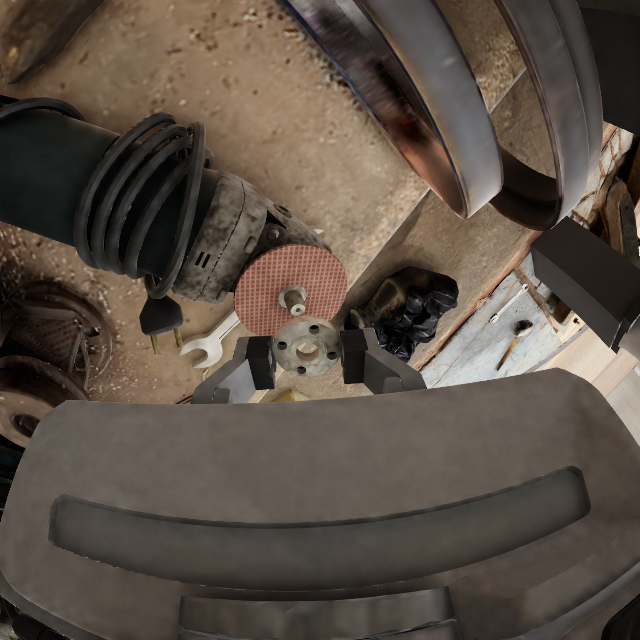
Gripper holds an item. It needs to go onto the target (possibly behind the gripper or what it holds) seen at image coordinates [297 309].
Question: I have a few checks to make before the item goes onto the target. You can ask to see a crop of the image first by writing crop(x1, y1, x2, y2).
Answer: crop(240, 270, 360, 390)
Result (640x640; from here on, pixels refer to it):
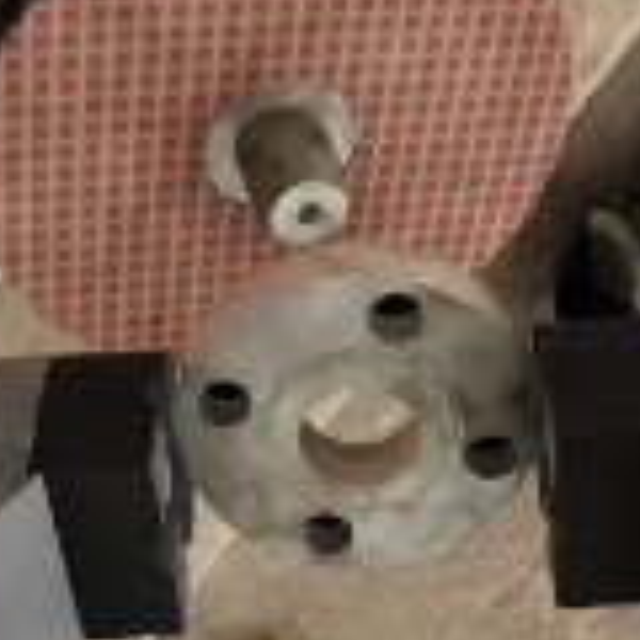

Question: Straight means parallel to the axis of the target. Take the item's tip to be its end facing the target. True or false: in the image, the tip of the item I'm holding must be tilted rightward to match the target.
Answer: False

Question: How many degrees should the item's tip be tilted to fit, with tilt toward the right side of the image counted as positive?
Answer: -12°

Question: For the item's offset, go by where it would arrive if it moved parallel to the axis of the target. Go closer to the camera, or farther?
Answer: Farther.

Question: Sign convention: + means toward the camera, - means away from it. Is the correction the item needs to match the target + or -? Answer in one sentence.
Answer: The correction is -.

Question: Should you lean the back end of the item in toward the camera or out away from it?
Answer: away

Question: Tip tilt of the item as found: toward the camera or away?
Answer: As found, the tip is tilted 15° away from the camera.

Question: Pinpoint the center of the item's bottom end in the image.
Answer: (358, 396)

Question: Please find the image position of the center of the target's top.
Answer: (309, 213)

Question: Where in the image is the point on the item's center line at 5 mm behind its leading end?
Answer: (359, 431)

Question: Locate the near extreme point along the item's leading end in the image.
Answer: (308, 248)

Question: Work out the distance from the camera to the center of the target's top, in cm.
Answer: 16.2 cm

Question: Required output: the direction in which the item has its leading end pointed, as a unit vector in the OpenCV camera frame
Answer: [-0.04, -0.51, 0.86]

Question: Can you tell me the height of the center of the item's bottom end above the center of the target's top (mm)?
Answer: 27

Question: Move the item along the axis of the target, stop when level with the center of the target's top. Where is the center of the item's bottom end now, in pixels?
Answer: (281, 201)

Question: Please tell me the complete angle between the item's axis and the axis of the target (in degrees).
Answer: 19
